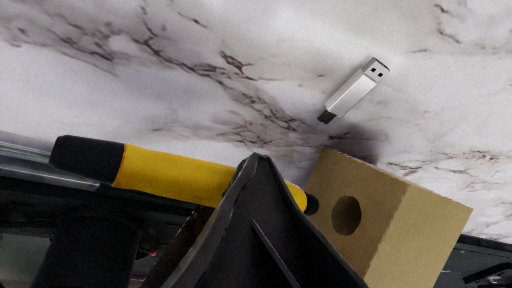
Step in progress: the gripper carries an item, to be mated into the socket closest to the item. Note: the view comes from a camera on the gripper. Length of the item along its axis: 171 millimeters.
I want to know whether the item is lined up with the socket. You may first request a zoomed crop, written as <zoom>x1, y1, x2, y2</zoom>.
<zoom>290, 150, 390, 250</zoom>
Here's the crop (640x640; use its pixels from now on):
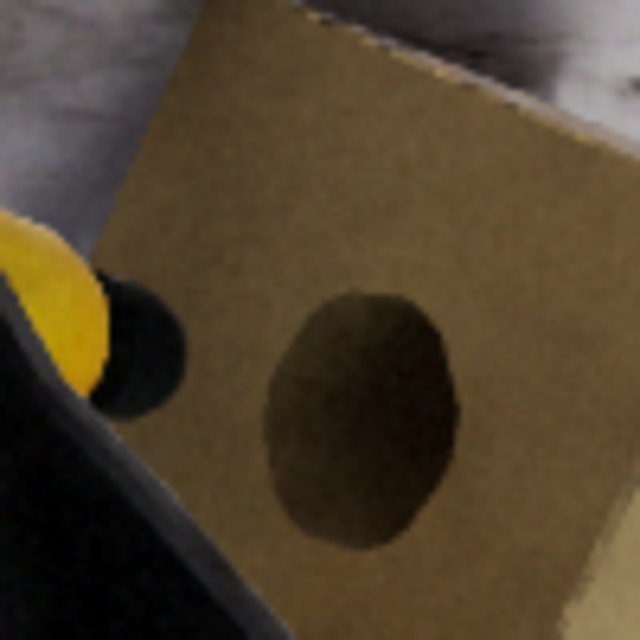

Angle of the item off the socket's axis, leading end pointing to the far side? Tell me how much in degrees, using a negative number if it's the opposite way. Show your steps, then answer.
If it were straight, the item would be seen about 52° from end-on
It's seen about 43° from end-on
Its tail end leans 52 - 43 = 9° to the near side, so its leading end points to the far side
=> 9

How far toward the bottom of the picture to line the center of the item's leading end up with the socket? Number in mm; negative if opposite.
0.1

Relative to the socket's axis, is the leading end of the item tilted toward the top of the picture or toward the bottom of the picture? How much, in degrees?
3 degrees up

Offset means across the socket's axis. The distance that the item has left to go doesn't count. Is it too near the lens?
No

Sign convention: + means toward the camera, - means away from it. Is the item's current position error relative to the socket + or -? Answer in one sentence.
The error is -.

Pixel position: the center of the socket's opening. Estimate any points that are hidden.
(354, 416)

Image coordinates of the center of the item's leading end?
(154, 358)

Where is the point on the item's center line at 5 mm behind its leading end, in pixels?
(114, 349)

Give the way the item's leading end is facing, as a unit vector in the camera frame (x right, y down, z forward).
[0.80, 0.27, 0.54]

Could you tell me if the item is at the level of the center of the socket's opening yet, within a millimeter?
No

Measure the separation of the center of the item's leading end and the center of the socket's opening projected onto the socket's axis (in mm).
16.4

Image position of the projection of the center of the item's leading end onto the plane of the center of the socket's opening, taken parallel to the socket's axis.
(295, 398)
